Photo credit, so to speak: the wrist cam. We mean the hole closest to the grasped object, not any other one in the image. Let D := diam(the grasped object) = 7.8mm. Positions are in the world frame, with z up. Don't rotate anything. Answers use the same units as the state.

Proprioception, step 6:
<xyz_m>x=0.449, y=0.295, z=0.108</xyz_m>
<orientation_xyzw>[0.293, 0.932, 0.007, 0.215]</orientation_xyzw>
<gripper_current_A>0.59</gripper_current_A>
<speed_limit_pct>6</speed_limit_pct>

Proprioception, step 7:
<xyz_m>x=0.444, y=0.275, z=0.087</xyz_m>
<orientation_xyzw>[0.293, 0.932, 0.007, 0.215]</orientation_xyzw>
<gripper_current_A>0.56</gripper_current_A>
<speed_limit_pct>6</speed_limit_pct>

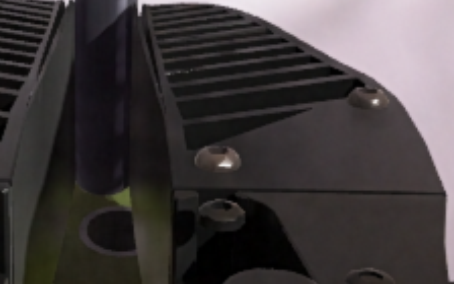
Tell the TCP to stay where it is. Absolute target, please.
x=0.444, y=0.275, z=0.087
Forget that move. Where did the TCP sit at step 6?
x=0.449, y=0.295, z=0.108
